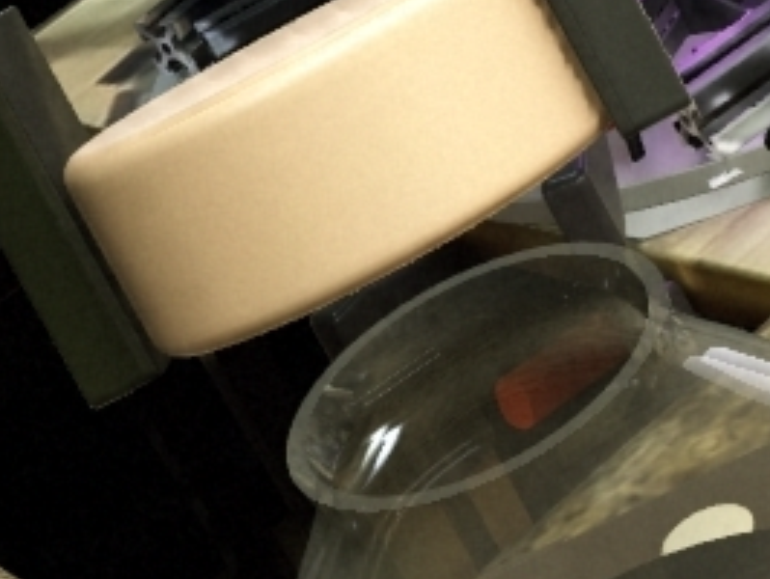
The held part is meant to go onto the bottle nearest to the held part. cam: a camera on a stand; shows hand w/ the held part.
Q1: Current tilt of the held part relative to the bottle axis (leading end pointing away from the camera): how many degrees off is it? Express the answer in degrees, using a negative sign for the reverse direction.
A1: -17
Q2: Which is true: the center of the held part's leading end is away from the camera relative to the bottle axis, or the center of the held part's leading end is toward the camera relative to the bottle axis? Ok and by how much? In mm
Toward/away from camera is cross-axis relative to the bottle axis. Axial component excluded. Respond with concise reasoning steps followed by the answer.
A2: Leading end at (393, 232), bottle at (474, 369)
Gap along the axis ≈ 15.9 mm
Pushed straight on, it lands at (464, 360)
Its miss has a component of 12.2 px away from the camera
Scale that way ≈ 4.75 px/mm
Offset = 12.2 / 4.75 = 2.6 mm
Final answer: Away, 2.6 mm
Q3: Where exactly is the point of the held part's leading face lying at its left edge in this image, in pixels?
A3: (163, 358)
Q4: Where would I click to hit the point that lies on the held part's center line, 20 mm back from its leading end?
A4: (293, 49)
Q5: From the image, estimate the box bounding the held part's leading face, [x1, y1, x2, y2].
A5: [165, 106, 623, 364]
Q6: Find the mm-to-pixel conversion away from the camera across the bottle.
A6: 4.8
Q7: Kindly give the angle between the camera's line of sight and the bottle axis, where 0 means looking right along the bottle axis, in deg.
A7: 62 degrees
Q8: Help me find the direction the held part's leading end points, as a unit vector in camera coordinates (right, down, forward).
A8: [0.47, 0.87, 0.12]
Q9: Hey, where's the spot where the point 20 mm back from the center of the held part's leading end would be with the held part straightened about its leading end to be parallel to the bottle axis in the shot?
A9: (299, 61)
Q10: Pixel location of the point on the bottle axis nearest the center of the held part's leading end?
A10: (402, 239)
